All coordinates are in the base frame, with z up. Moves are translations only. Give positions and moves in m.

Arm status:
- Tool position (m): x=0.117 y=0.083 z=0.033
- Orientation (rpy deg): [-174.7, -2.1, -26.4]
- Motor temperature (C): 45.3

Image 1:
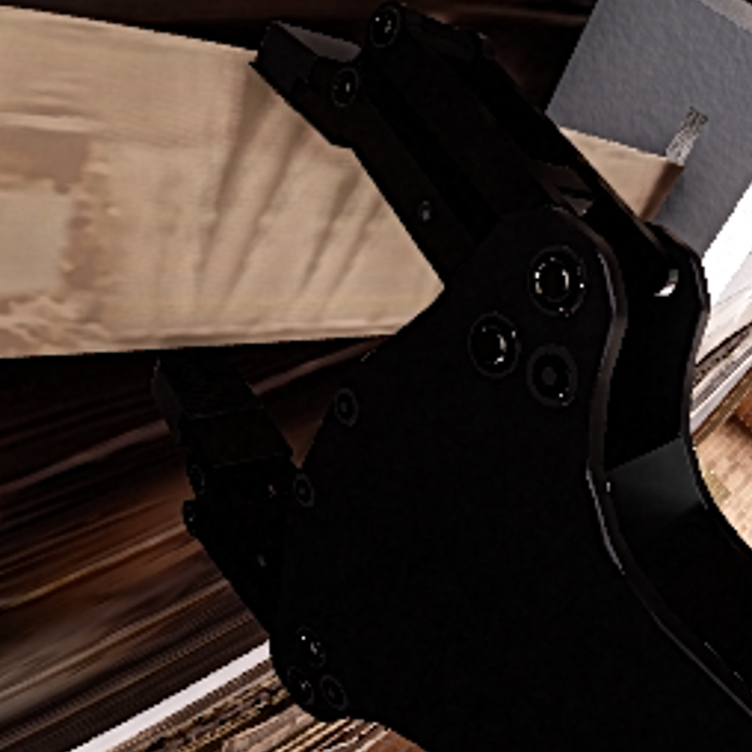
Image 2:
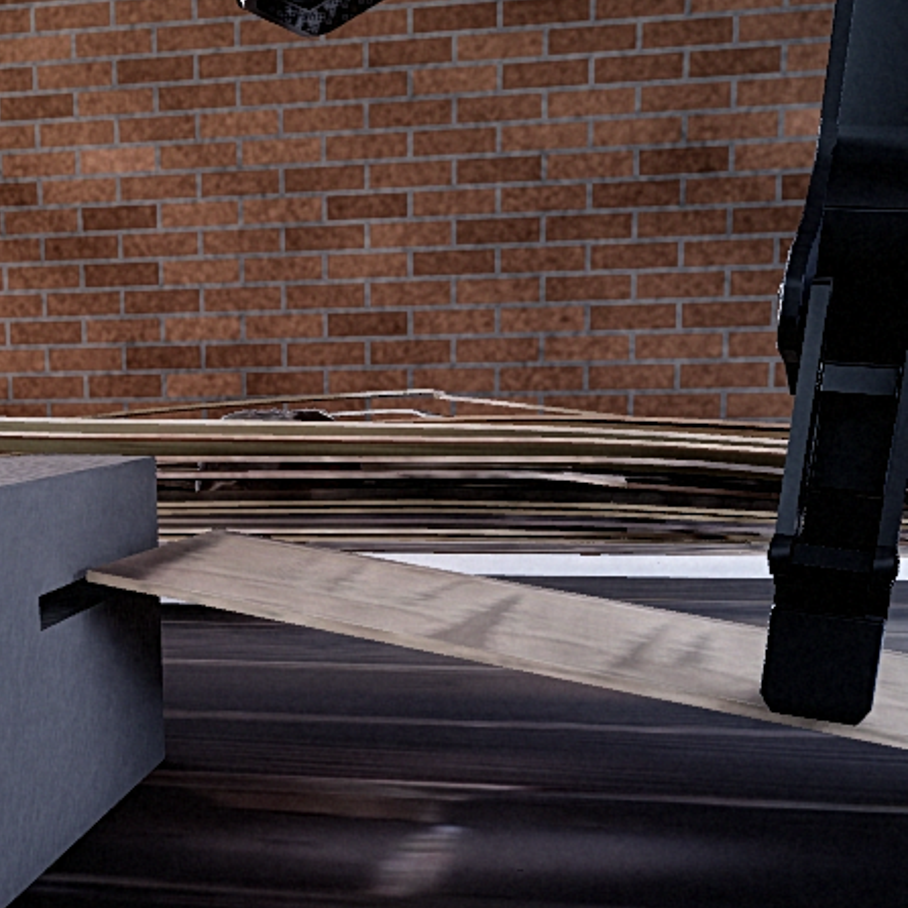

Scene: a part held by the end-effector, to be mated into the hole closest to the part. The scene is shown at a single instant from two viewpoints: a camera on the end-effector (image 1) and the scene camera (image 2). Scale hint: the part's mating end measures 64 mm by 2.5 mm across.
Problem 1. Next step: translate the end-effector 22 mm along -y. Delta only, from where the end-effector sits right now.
x=0.000 y=-0.022 z=0.000
